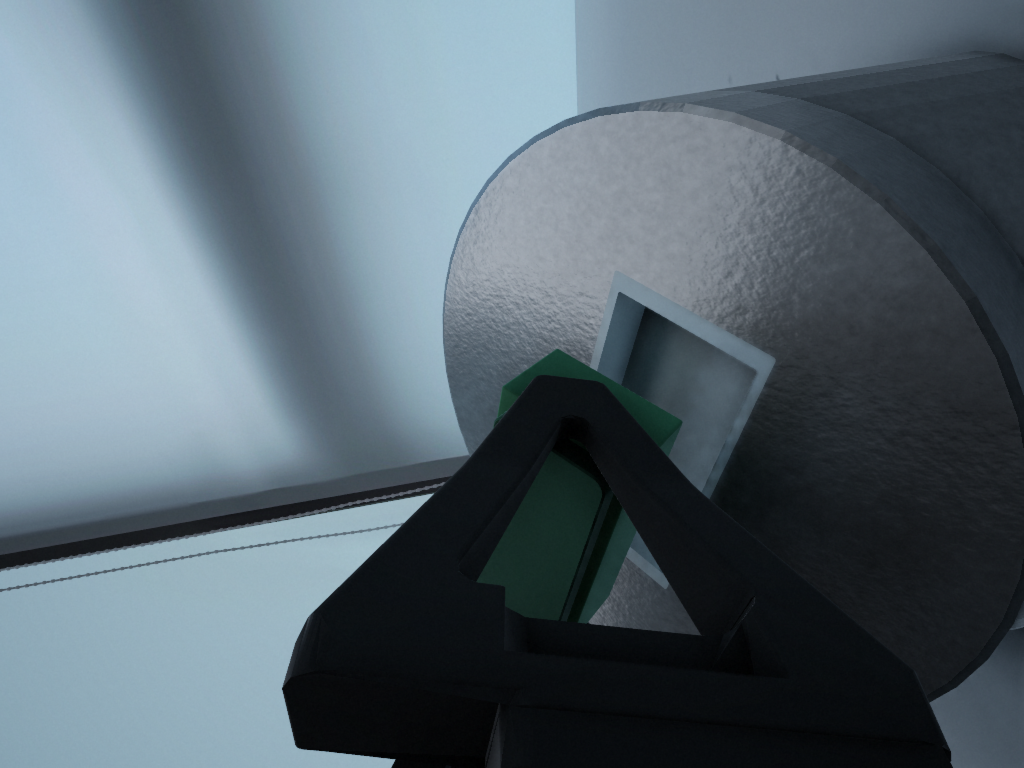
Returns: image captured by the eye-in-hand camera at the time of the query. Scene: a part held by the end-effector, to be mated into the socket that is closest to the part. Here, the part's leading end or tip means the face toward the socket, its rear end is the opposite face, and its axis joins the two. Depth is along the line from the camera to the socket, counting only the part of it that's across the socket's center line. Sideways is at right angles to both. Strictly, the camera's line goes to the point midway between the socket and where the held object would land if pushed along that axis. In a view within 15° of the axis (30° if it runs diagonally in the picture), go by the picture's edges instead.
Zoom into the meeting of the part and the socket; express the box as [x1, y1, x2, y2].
[270, 170, 830, 730]
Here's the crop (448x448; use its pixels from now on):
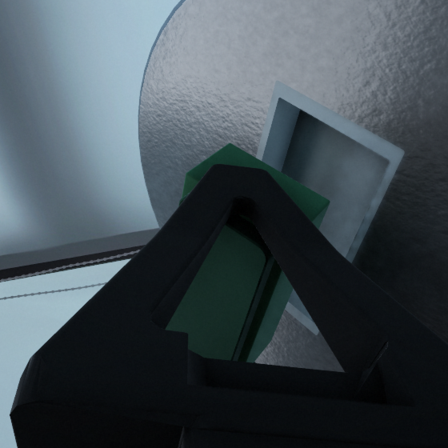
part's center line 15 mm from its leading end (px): (223, 278)
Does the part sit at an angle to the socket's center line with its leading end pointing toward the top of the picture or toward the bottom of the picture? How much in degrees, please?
6.9° up
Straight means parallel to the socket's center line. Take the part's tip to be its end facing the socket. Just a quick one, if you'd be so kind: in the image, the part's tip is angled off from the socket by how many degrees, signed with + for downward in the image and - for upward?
-6.9°
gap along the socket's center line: 15 mm
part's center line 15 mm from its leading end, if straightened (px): (218, 274)
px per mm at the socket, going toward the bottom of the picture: 3.3
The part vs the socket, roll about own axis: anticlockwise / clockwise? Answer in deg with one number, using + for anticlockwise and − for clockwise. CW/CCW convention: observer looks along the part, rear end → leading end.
-1.4
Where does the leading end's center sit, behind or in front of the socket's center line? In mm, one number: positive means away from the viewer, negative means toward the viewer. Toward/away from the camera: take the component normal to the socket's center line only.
8
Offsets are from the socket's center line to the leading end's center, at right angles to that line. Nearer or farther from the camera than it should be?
farther
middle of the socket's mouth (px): (298, 218)
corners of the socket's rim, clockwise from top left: (278, 96), (390, 160), (314, 323), (235, 258)
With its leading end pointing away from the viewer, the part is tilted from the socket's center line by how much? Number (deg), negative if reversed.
2.2
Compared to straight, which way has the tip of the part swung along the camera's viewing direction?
Away from the camera
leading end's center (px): (252, 250)
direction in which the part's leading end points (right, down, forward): [0.62, -0.43, 0.66]
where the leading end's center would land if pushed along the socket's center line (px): (282, 228)
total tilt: 7.2°
